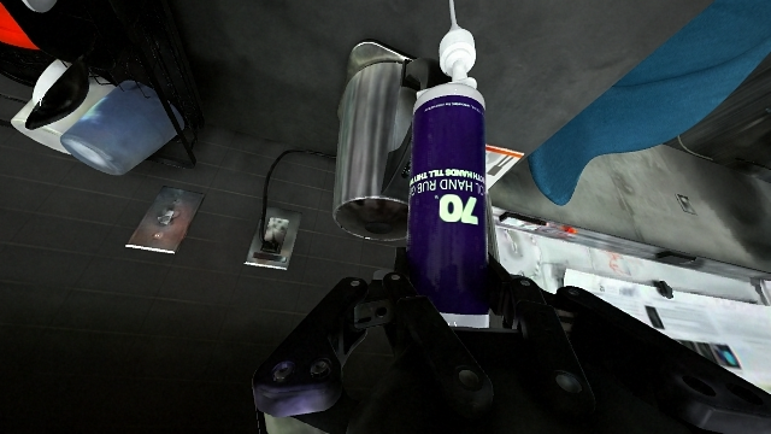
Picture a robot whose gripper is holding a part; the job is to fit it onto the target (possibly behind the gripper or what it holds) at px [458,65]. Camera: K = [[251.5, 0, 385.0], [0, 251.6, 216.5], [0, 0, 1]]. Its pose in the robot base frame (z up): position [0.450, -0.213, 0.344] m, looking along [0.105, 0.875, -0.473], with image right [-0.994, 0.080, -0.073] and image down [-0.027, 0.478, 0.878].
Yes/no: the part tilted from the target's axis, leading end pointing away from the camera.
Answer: no

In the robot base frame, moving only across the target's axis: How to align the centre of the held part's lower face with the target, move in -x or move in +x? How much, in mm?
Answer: -x, 9 mm

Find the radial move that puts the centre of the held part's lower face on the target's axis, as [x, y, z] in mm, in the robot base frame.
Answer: [-9.4, -1.1, 0.0]

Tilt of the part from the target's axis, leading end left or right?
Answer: right

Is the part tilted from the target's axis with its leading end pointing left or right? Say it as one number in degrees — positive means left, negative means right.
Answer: -4

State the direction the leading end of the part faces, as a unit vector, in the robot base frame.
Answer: [-0.02, -0.25, -0.97]

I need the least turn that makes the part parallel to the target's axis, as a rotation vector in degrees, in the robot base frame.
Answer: [15, -1, 0]

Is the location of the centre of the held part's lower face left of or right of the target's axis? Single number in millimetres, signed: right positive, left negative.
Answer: -9

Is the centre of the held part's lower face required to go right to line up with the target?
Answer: yes

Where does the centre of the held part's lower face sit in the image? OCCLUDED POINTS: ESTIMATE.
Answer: (447, 105)

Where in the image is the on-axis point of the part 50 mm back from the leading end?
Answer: (446, 172)

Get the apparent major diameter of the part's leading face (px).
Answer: 67 px

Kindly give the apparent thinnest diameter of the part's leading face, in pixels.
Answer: 43 px

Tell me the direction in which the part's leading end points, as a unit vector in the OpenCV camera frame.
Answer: [0.07, -0.97, 0.24]

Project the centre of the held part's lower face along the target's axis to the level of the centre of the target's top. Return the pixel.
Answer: (445, 67)
